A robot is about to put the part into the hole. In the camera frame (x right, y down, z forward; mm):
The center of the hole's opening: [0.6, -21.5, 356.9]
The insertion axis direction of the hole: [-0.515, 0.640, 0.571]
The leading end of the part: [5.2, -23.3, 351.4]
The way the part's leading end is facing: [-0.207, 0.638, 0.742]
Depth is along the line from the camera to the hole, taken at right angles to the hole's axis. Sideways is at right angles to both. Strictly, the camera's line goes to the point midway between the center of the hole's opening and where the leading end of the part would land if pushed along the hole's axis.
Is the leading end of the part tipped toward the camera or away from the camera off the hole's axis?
away

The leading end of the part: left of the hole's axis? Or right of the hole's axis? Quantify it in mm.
right, 2 mm

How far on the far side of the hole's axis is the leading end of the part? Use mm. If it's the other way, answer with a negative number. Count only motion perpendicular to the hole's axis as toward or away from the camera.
-2

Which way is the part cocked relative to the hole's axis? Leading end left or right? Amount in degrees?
right, 14°
